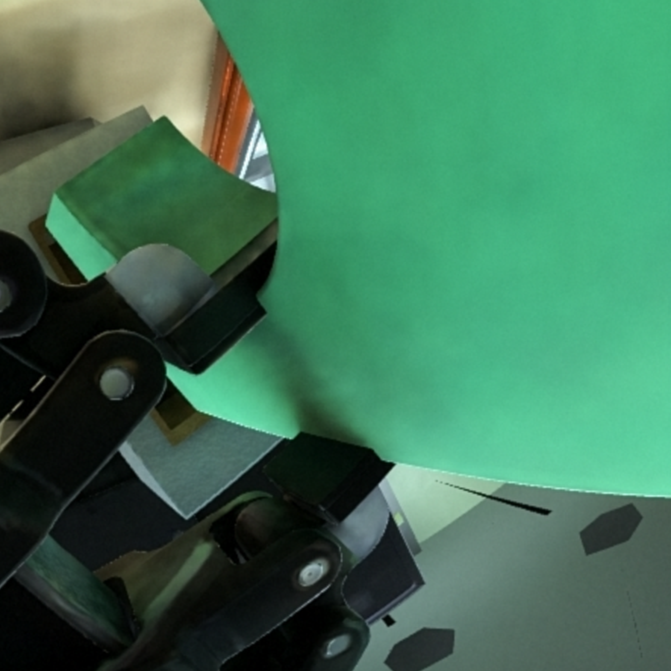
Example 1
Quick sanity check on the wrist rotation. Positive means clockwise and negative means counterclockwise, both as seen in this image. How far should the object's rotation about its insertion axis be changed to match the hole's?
6°
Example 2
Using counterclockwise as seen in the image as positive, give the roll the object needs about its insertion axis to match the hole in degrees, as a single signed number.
-6
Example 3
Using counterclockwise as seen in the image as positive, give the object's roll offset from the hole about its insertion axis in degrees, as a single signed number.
6
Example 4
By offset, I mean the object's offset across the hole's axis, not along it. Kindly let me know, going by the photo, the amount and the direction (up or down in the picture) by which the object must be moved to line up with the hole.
Down, 4.9 mm
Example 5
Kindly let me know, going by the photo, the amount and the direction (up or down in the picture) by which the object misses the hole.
Up, 4.9 mm
